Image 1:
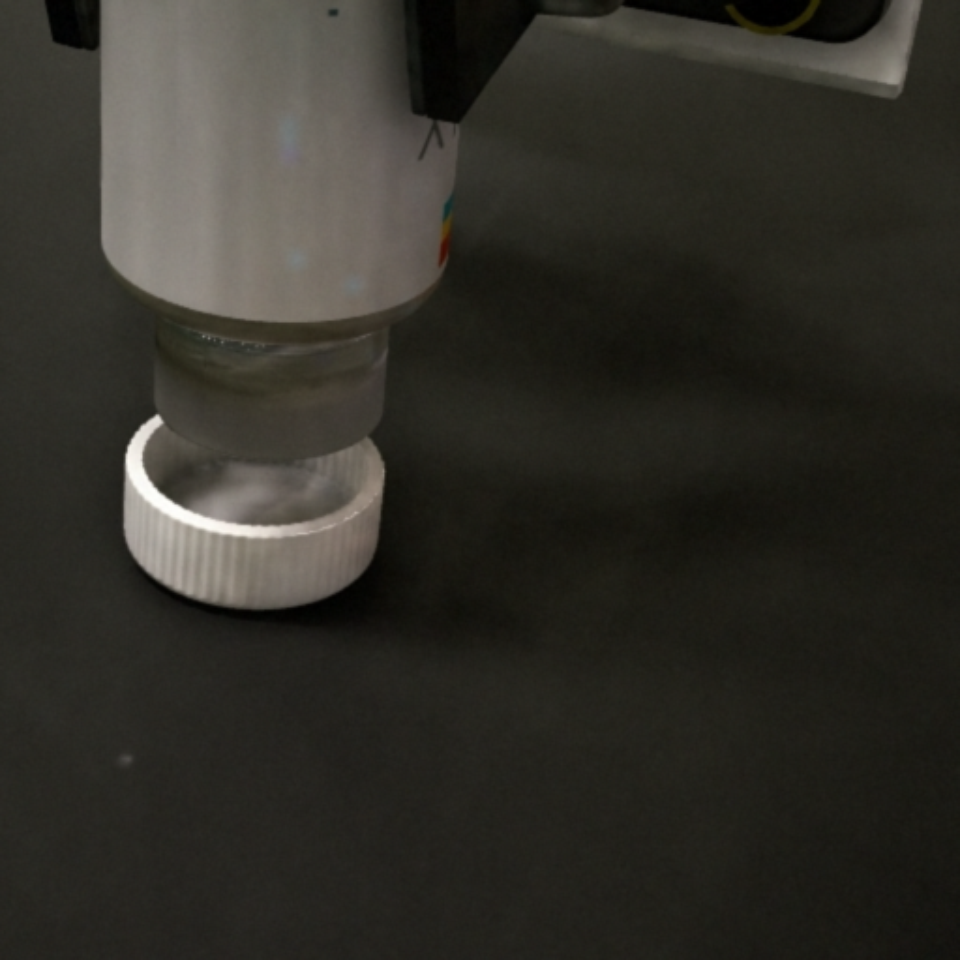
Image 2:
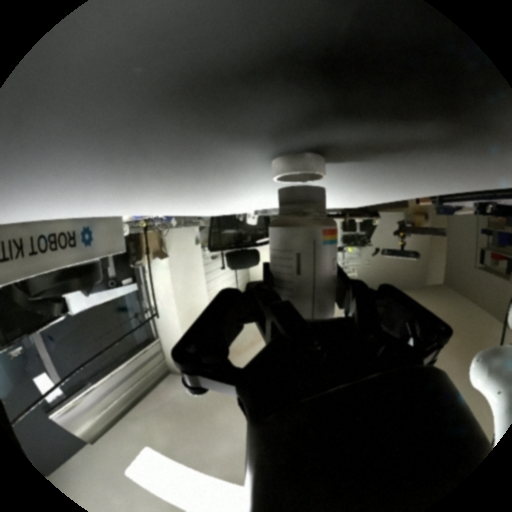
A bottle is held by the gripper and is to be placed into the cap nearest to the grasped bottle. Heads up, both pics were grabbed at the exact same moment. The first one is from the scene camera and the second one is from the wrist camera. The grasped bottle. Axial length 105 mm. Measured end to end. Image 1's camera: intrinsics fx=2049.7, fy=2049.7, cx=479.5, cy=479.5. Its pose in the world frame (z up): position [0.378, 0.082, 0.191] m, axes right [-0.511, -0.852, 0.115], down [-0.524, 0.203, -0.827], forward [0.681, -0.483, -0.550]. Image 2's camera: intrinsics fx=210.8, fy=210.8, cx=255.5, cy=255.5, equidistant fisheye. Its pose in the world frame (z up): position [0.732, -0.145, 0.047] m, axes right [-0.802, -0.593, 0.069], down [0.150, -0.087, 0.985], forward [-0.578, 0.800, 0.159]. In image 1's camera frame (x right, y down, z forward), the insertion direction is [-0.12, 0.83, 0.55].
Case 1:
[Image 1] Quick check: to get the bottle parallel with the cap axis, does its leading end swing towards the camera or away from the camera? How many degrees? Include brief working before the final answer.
Leading end at (269, 400)
50 mm back along its center line: (282, 92)
If it were straight, that would be at (290, 97)
The difference has a component of 4.2 px away from the camera
At about 2.89 px/mm, that's 4.2 / 2.89 = 1.5 mm
Its tail end leans asin(1.5 / 50) = 2° that way, so its leading end points towards the camera
Answer: Away, 2 degrees
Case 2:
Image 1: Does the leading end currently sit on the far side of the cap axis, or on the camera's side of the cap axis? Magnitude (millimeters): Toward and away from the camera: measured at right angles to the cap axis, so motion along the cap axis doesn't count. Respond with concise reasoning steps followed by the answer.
Image 1: leading end at (269, 400), cap at (255, 460)
Image 2: leading end at (301, 189), cap at (299, 178)
Let g be the gap along the axis, d the offset away from image 1's camera, and s the offset to the right in image 1
s ≈ 1.4 mm
In image 1 it looks 9.3 mm out along the axis: 0.83 g + 0.55 d = 9.3
In image 2 it looks 8.6 mm out along the axis: 0.98 g - 0.19 d - 0.04 s = 8.6
Solving: g = 9.4 mm, d = 2.8 mm
Answer: Far side, 2.8 mm
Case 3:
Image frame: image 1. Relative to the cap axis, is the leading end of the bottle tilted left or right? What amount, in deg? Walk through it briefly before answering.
Leading end at (269, 400)
50 mm back along its center line: (282, 92)
If it were straight, that would be at (290, 97)
The difference has a component of 8.2 px left
At about 7.19 px/mm, that's 8.2 / 7.19 = 1.1 mm
Its tail end leans asin(1.1 / 50) = 1° that way, so its leading end points right
Answer: Right, 1 degree
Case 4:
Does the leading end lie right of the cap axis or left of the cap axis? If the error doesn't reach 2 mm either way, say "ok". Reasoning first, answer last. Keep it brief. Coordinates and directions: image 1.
Leading end at (269, 400), cap at (255, 460)
Gap along the axis ≈ 9.3 mm
Pushed straight in, it lands at (265, 451)
Its miss has a component of 9.3 px right
Scale that way ≈ 6.49 px/mm
Offset = 9.3 / 6.49 = 1.4 mm
Answer: ok
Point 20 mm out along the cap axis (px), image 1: (263, 349)
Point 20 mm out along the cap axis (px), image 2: (301, 204)
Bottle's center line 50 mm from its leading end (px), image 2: (303, 257)
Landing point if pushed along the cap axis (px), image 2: (300, 177)
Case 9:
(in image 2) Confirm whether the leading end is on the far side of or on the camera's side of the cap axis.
Camera's side
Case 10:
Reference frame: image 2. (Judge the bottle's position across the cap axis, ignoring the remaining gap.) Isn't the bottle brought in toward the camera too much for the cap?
Yes
